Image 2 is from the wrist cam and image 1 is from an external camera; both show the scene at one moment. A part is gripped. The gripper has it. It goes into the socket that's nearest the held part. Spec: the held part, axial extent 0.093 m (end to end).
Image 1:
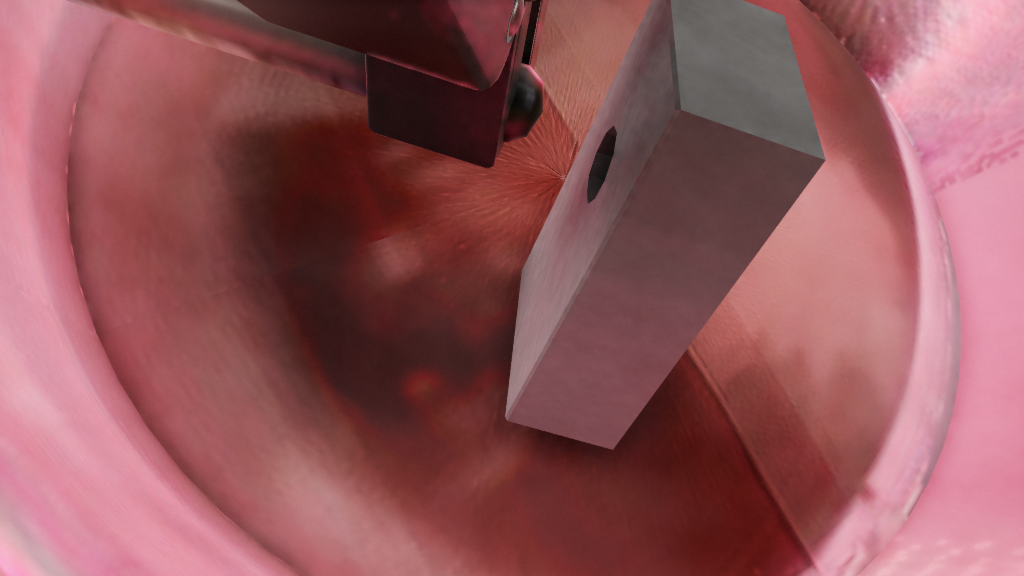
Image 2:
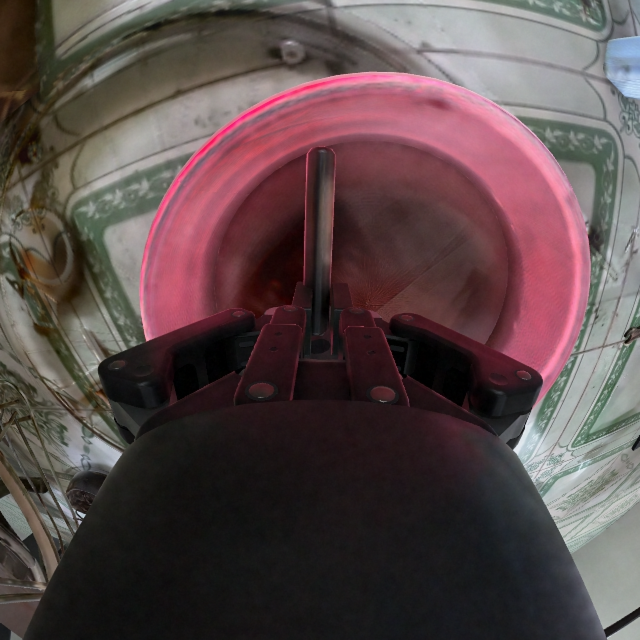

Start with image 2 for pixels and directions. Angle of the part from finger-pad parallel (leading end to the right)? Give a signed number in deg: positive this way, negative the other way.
0
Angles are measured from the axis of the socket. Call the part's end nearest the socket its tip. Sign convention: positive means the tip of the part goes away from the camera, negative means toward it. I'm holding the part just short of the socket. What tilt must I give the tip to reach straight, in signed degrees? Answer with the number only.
9
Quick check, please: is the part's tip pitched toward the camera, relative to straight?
Yes
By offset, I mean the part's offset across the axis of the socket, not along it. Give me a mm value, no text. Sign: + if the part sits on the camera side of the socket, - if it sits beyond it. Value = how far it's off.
8
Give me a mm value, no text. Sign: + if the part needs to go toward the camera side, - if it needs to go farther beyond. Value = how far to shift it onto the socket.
-8
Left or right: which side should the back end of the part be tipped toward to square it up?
Left
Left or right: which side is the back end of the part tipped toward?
Right
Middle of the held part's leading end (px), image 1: (542, 112)
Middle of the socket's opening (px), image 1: (600, 164)
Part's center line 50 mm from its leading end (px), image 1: (258, 21)
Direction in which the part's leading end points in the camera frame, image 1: [0.95, 0.32, -0.06]
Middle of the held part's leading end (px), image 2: (315, 335)
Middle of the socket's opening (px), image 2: (318, 346)
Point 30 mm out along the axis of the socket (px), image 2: (311, 299)
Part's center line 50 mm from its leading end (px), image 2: (318, 237)
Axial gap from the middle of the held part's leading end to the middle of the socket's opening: 13 mm
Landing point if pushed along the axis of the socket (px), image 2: (318, 355)
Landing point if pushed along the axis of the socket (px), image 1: (618, 137)
